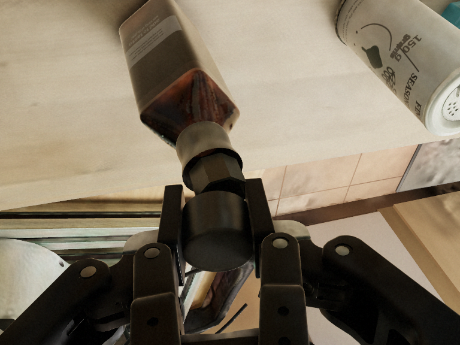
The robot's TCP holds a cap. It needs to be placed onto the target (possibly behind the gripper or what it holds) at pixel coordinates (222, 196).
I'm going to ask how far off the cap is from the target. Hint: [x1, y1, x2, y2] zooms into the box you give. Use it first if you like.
[150, 150, 280, 280]
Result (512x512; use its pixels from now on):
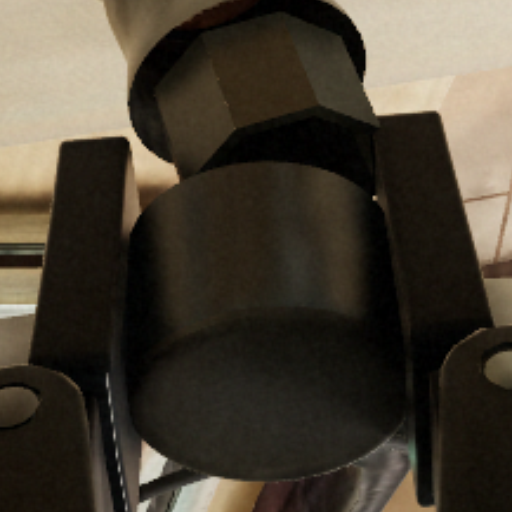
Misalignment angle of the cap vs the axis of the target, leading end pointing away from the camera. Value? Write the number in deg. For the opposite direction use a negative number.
3
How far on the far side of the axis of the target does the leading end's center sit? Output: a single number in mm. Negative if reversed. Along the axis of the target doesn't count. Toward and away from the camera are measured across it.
0.8
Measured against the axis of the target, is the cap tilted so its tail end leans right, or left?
left
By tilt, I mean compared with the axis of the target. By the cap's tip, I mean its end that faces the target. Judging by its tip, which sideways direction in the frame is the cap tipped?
Right
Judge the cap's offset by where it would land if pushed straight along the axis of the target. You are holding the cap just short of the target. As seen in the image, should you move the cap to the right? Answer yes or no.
Yes
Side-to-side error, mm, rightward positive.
-4.9 mm
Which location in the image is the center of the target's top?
[288, 184]
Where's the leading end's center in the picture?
[261, 252]
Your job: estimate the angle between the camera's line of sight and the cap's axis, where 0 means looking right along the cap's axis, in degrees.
50 degrees
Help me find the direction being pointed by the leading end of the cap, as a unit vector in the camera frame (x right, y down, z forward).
[-0.07, -0.70, 0.71]
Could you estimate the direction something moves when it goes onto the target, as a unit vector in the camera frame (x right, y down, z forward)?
[-0.28, -0.68, 0.67]
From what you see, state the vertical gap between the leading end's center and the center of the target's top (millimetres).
6.4 mm
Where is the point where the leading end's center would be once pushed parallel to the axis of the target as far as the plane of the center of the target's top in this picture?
[245, 205]
